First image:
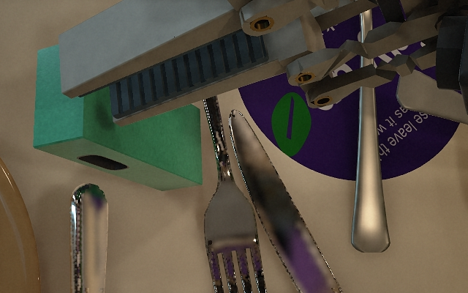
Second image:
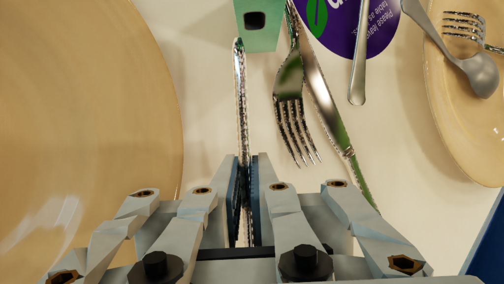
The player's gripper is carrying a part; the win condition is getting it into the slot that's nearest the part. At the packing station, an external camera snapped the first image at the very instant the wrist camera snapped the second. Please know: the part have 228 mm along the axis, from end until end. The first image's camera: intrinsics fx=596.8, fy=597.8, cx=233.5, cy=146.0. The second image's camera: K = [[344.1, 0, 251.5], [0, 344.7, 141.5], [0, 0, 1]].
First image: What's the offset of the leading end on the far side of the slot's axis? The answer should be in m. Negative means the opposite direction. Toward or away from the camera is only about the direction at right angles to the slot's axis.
+0.0064
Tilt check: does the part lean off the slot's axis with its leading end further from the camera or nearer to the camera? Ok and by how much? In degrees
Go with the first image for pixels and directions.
Nearer, 1 degree
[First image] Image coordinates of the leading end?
[90, 184]
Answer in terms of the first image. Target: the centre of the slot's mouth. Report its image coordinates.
[104, 162]
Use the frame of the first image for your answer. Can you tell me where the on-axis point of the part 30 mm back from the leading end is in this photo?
[88, 264]
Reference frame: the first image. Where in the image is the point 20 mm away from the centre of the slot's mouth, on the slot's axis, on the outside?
[103, 215]
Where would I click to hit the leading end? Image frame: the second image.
[238, 39]
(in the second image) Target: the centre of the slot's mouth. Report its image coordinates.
[254, 21]
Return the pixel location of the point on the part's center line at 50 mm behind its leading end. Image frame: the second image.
[243, 148]
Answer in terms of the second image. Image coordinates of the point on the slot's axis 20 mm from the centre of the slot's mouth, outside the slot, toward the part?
[257, 65]
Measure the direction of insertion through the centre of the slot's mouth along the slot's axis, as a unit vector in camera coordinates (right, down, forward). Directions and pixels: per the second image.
[-0.07, -1.00, 0.00]
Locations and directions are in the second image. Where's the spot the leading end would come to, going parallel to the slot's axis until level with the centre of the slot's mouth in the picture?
[237, 24]
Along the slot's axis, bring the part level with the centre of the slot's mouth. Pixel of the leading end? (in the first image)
[90, 167]
